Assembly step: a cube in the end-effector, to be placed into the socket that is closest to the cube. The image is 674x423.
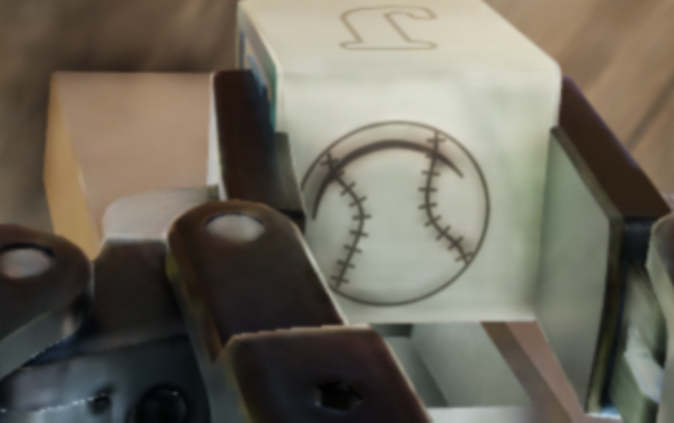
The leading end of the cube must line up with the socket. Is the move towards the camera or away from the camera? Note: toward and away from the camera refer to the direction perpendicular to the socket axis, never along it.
towards
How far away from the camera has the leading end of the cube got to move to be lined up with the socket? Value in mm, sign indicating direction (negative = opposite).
-4.2
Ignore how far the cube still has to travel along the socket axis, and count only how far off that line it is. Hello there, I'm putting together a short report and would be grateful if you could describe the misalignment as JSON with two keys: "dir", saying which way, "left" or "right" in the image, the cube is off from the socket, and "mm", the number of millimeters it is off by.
{"dir": "right", "mm": 2.2}
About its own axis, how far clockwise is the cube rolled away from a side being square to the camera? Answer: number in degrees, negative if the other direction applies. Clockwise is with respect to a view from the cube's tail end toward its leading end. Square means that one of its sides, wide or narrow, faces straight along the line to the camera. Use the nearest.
-14
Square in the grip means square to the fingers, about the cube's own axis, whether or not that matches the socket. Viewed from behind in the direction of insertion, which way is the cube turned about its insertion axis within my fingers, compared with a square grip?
Anticlockwise
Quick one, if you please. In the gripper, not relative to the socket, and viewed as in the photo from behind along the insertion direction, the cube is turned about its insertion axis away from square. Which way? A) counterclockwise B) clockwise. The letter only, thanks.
A
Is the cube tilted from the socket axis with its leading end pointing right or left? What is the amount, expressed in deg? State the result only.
6° right
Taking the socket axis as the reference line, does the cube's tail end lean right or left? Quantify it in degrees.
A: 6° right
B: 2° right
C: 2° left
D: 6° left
D
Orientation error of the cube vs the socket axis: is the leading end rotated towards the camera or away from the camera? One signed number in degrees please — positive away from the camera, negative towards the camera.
-6
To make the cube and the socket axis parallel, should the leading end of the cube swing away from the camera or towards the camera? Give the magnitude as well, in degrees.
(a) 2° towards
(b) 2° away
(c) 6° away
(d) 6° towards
c
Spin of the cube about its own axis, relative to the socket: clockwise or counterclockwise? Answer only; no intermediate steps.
clockwise
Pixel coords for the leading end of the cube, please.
(373, 268)
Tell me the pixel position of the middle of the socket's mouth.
(345, 319)
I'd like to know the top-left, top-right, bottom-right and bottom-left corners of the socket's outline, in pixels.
(182, 244), (427, 243), (534, 405), (243, 413)
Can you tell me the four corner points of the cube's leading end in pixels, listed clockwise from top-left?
(230, 218), (462, 215), (543, 327), (267, 331)
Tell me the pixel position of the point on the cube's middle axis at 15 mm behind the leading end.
(380, 149)
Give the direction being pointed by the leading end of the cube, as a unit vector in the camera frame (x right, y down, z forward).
[-0.01, 0.97, 0.23]
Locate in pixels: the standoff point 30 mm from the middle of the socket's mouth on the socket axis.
(384, 90)
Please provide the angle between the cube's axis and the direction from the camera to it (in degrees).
65
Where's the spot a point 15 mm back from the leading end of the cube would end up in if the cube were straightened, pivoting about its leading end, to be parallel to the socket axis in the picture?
(393, 157)
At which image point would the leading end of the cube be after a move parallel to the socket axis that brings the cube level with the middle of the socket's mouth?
(367, 304)
